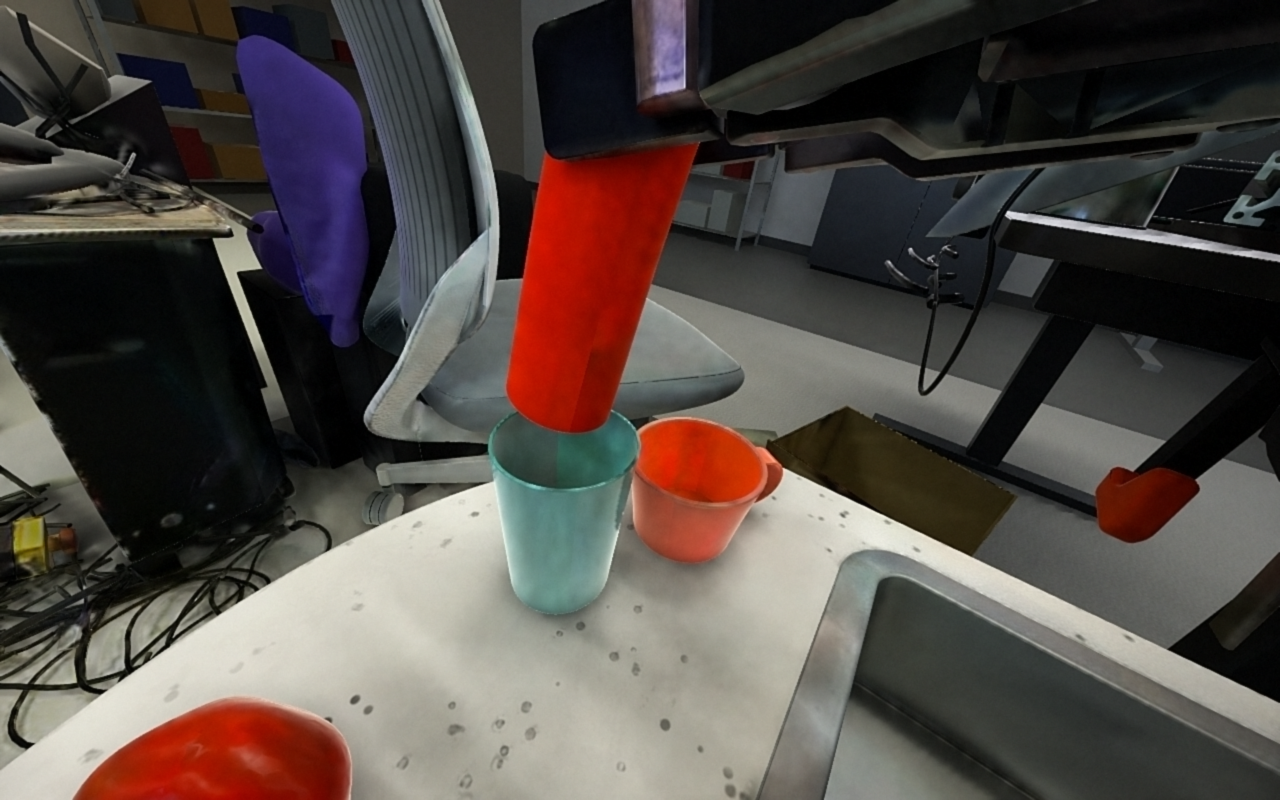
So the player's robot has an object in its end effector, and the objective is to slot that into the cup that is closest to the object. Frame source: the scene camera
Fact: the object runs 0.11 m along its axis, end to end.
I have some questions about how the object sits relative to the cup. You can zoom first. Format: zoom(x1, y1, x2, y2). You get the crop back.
zoom(300, 30, 860, 590)
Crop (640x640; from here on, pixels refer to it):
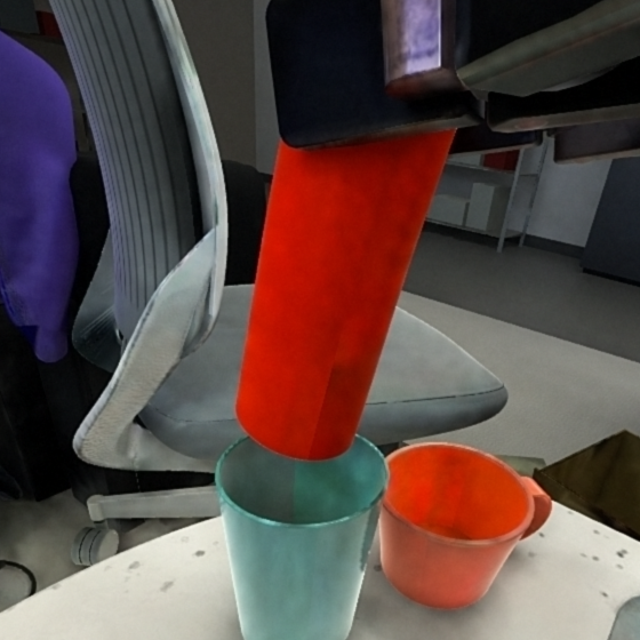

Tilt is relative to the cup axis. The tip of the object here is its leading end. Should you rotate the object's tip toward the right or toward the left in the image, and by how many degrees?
Toward the right, 15°

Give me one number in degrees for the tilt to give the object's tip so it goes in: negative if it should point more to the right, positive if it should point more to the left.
-15°

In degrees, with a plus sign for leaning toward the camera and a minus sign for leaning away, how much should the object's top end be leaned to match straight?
-3°

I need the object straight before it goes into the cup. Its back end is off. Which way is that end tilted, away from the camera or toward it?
Toward the camera.

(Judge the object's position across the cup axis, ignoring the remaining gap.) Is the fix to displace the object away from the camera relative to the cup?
No

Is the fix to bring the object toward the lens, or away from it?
Toward the lens, 7.7 mm.
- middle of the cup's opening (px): [305, 467]
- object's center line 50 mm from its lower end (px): [355, 253]
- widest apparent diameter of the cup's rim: 166 px
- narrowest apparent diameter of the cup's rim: 100 px
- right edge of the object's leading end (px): [352, 436]
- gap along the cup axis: 0.99 cm
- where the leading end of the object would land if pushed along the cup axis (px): [295, 451]
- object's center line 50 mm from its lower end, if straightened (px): [300, 238]
